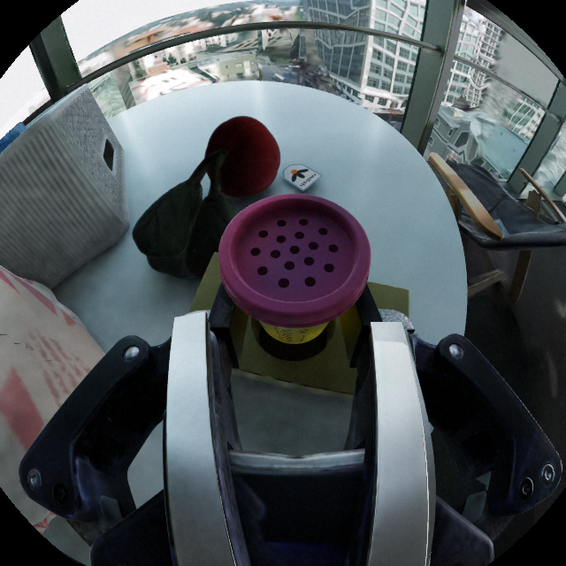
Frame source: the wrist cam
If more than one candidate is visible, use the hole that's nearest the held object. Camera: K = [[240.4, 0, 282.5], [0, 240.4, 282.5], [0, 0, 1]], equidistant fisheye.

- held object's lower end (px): [294, 309]
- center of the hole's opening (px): [293, 318]
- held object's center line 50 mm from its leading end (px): [294, 251]
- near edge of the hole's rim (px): [292, 361]
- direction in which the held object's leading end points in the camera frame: [0.04, 0.49, 0.87]
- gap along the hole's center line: 0.5 mm
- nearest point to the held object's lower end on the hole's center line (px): [293, 318]
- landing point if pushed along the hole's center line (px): [294, 310]
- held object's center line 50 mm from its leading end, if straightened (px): [295, 252]

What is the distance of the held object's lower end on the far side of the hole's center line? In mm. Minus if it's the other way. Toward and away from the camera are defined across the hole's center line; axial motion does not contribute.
+4.9

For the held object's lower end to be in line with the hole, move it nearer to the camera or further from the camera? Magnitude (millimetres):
nearer, 4.9 mm

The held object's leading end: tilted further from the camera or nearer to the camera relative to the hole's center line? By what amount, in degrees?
nearer, 1°

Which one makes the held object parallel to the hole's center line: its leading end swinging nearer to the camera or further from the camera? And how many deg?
further, 1°

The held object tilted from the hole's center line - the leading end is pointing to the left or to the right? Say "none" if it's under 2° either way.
none
